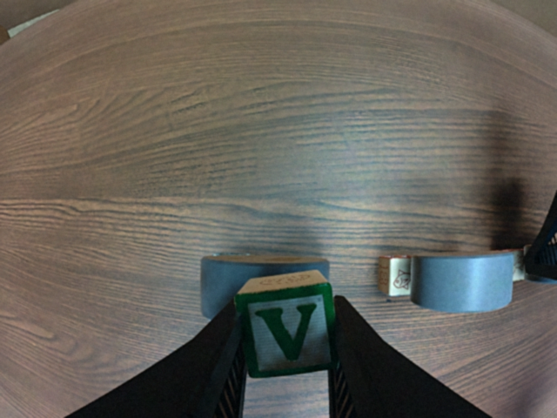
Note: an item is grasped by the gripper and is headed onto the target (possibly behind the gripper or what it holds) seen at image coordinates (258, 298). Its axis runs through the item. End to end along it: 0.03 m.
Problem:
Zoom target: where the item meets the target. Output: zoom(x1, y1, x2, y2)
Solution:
zoom(210, 230, 370, 390)
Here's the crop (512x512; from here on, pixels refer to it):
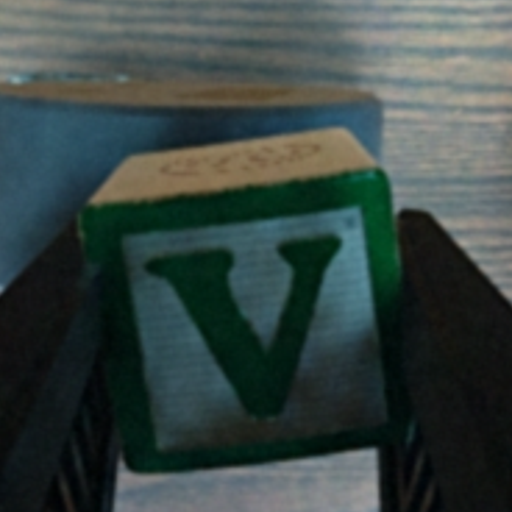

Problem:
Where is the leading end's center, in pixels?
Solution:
(250, 252)

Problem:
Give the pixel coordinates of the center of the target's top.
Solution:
(155, 220)

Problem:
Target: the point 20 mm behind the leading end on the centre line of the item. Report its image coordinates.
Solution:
(251, 302)

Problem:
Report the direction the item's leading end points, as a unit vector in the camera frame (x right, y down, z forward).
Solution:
[0.03, 0.10, 0.99]

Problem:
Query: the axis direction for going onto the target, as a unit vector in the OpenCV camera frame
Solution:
[0.03, 0.13, 0.99]

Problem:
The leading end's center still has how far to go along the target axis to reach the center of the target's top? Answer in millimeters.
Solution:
Hard to tell from nearly end-on: about 6 to 19 mm. A look from the side would help.

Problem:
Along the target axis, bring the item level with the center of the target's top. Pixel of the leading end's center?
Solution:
(250, 231)

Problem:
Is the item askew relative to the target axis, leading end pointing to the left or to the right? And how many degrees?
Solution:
0°

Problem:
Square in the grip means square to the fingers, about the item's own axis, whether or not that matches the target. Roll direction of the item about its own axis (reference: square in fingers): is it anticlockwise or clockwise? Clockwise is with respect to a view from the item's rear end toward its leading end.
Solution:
Anticlockwise

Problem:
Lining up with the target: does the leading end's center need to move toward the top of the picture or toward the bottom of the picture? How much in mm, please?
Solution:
1.4 mm up

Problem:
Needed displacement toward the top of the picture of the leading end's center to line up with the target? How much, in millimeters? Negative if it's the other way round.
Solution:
1.4

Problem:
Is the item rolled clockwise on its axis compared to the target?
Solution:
No

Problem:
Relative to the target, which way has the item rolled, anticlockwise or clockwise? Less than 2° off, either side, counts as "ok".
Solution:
Anticlockwise

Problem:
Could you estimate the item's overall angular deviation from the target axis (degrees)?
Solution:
2
